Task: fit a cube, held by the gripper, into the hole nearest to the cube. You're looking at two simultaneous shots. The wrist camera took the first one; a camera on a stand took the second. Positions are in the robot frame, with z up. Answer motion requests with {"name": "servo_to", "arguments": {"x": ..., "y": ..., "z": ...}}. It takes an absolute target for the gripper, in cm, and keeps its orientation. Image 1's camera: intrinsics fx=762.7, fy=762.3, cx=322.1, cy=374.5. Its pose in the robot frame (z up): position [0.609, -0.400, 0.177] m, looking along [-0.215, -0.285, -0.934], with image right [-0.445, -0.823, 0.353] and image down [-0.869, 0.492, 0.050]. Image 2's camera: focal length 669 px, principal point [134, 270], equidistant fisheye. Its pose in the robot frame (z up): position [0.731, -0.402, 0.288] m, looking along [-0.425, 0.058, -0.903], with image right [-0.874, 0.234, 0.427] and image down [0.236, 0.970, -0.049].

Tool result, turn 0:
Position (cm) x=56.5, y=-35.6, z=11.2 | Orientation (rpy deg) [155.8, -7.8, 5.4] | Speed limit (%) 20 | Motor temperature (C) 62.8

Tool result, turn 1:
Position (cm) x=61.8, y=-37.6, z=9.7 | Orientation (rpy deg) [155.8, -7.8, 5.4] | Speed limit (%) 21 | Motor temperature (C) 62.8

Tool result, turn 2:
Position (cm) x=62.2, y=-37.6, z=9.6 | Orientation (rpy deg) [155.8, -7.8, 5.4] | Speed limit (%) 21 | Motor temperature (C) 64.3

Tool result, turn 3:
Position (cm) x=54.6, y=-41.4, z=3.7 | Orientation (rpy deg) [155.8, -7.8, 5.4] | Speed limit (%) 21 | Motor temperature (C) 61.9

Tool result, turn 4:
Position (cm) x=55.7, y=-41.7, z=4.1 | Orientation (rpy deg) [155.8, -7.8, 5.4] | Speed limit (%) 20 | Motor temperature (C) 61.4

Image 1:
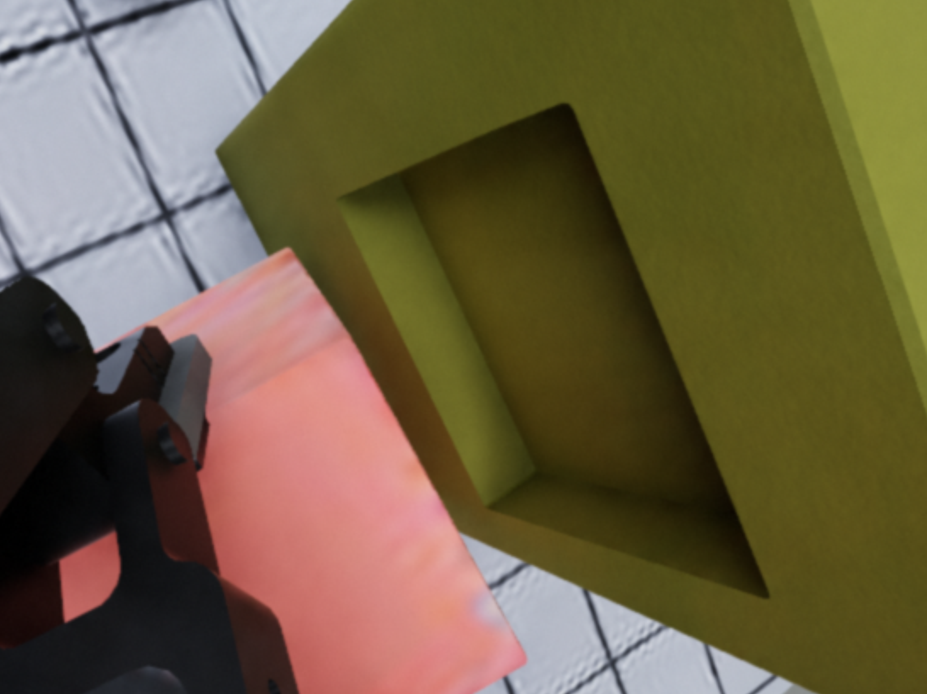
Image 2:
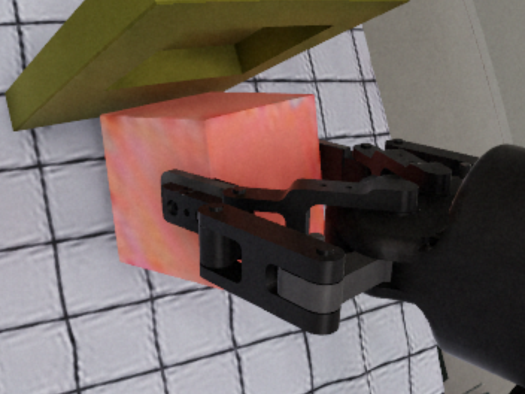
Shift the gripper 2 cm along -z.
{"name": "servo_to", "arguments": {"x": 55.7, "y": -41.7, "z": 2.1}}

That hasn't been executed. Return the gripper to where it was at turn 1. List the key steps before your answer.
Now at x=55.7, y=-41.7, z=4.1
Move by x=6.1, y=4.1, z=5.6
x: 55.7 + 6.1 = 61.8
y: -41.7 + 4.1 = -37.6
z: 4.1 + 5.6 = 9.7
=> {"name": "servo_to", "arguments": {"x": 61.8, "y": -37.6, "z": 9.7}}
